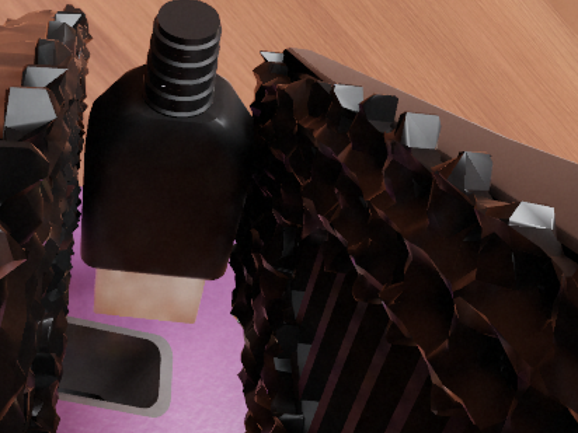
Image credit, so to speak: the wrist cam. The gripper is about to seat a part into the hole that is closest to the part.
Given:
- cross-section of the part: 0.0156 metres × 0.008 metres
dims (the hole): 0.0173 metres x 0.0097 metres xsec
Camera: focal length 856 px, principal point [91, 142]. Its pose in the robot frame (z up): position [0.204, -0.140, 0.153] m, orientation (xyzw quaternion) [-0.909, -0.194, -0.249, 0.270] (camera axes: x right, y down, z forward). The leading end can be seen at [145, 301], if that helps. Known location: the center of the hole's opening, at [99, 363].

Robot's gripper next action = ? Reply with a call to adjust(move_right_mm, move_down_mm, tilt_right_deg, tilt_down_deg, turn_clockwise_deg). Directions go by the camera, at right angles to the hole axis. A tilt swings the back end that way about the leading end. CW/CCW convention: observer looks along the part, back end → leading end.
adjust(-0.5, 1.5, 13, 8, -1)
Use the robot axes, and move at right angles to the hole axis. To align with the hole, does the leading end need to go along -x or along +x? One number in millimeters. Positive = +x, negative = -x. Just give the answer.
0
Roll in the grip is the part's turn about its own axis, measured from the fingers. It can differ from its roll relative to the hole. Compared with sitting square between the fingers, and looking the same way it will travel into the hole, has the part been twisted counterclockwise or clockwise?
clockwise
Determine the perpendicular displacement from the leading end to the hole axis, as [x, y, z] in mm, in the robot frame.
[-0.1, -1.5, 0.0]
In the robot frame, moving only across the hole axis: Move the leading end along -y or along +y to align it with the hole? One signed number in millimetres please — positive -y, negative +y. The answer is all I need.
2
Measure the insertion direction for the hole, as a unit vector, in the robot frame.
[0.33, 0.00, -0.95]
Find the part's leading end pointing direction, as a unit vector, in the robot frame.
[0.56, -0.09, -0.83]
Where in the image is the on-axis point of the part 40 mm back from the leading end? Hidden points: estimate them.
[183, 49]
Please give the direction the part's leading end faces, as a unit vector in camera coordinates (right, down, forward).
[-0.03, 0.67, 0.75]
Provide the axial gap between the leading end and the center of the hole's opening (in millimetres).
18 mm
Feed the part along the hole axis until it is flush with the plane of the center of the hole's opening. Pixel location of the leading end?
[102, 353]
